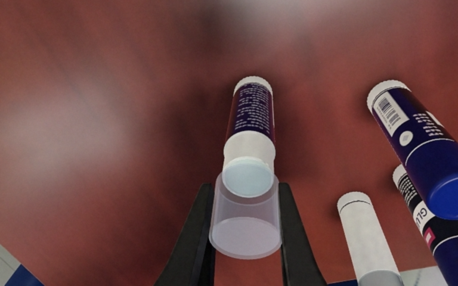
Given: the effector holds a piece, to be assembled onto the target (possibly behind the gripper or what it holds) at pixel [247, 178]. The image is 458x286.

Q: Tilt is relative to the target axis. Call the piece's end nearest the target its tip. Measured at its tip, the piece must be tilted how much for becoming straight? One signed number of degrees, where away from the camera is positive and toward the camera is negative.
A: +9°
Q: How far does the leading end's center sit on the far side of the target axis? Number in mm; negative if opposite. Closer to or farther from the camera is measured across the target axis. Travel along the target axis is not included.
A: -5
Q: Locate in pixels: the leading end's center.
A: (247, 185)
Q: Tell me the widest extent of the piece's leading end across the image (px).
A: 64
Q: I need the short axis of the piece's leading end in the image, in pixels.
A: 43
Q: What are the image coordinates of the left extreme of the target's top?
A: (221, 176)
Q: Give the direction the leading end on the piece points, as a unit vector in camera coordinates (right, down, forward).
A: [0.07, -0.66, 0.75]
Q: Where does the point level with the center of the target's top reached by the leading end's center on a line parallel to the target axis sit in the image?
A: (248, 169)
